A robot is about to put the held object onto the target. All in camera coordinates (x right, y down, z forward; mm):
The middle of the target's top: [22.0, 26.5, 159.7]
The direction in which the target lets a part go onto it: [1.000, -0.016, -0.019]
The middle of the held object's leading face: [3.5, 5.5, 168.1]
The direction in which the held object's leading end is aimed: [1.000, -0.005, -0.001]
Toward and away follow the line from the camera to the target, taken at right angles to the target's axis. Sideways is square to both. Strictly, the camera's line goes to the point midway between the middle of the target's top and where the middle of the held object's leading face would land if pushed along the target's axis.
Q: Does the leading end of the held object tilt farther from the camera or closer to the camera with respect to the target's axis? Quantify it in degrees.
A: 1° farther
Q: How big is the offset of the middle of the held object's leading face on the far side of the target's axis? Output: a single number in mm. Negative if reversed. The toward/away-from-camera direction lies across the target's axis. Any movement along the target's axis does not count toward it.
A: +6.0
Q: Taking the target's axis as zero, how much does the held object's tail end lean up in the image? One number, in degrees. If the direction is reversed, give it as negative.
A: 0
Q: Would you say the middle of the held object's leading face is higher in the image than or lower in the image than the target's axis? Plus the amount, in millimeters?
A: 21.9 mm higher
